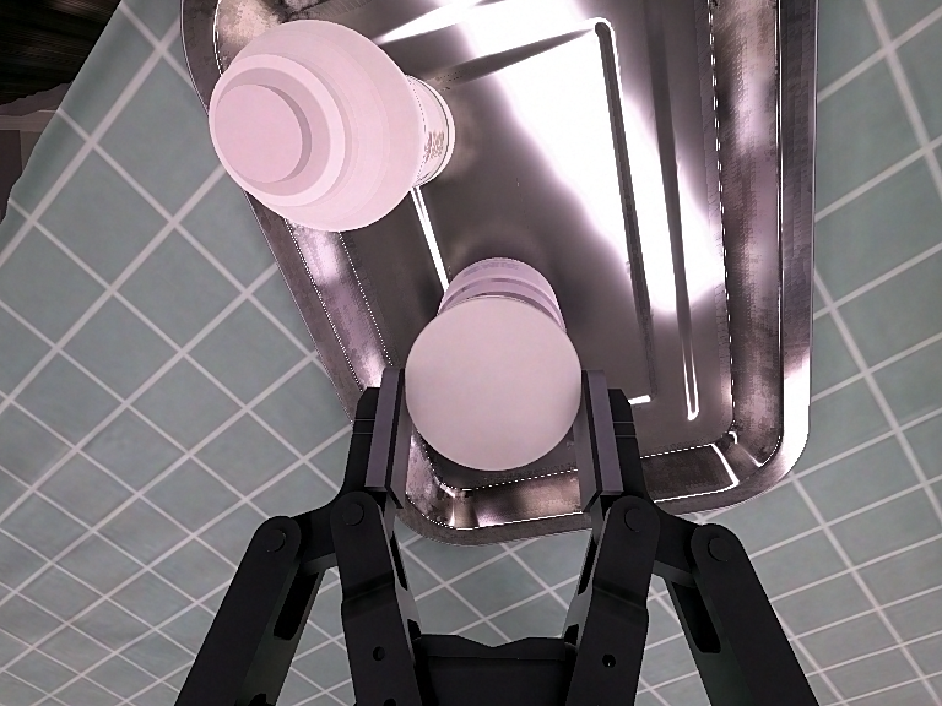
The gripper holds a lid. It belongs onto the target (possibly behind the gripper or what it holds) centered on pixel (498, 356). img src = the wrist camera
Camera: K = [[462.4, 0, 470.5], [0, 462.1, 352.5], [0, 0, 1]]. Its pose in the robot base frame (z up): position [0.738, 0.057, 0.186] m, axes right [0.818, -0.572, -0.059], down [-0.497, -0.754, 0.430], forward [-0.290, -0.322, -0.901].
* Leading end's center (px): (492, 378)
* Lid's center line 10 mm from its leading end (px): (492, 385)
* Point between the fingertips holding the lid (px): (492, 391)
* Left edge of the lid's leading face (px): (410, 376)
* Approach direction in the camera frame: [0.06, -0.43, 0.90]
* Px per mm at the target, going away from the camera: 2.7
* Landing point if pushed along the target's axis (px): (492, 366)
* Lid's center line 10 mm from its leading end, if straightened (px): (491, 394)
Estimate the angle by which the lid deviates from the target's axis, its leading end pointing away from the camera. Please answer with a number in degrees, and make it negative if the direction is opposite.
16
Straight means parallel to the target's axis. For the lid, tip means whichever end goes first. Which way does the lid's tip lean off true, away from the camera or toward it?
Away
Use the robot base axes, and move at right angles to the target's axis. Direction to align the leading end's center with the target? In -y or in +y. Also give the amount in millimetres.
+y, 1.9 mm
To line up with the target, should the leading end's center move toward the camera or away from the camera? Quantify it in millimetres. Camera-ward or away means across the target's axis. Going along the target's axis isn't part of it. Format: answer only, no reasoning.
Toward, 3.6 mm
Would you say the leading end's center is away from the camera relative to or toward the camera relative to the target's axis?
Away
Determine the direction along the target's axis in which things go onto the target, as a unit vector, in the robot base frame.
[0.00, 0.00, -1.00]
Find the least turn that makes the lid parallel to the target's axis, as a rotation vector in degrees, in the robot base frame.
[13, -10, 0]
